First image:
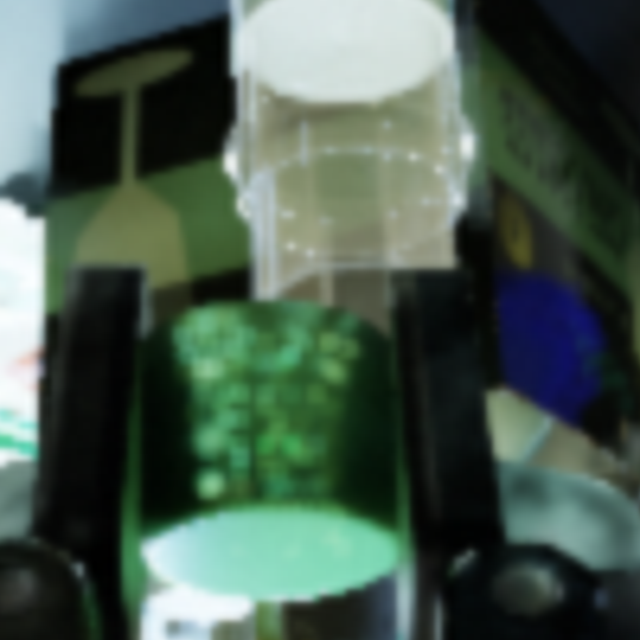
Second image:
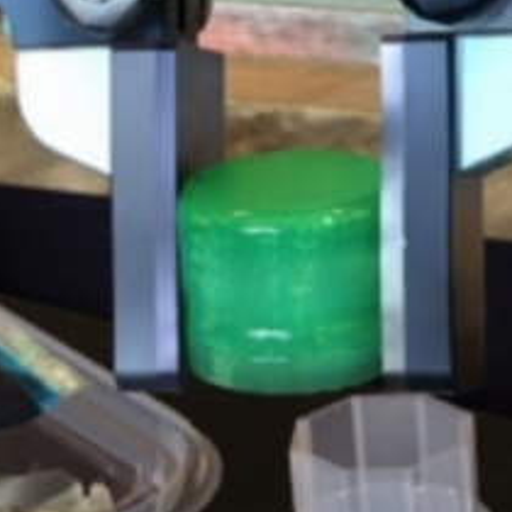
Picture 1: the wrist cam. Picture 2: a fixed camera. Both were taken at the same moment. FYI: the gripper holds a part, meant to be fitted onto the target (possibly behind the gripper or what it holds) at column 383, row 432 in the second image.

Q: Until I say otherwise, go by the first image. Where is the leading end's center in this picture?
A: (264, 364)

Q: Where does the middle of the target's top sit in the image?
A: (360, 307)

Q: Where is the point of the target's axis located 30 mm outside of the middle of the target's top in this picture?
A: (377, 598)

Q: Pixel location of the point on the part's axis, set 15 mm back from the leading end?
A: (269, 508)

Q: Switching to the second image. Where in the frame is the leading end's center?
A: (299, 352)

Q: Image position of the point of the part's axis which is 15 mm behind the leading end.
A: (291, 222)

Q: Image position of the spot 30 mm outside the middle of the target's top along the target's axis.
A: (363, 176)

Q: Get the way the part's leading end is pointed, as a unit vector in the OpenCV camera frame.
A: [0.09, 0.92, 0.39]

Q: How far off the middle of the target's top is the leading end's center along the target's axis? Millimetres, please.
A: 7.7 mm

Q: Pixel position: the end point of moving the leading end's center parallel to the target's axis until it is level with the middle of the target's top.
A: (305, 415)

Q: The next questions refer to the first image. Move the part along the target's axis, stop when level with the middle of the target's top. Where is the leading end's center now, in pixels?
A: (262, 291)

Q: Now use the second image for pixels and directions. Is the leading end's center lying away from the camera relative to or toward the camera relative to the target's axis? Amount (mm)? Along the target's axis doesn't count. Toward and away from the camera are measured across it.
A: Away, 5.9 mm

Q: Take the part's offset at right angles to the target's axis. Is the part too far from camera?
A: Yes

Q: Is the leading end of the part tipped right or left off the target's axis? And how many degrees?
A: Left, 1 degree

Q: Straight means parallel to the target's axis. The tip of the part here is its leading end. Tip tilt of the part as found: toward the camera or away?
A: As found, the tip is tilted 4° toward the camera.

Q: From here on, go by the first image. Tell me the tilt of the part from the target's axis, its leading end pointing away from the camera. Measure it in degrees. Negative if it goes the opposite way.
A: 4

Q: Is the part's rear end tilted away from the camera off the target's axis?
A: No
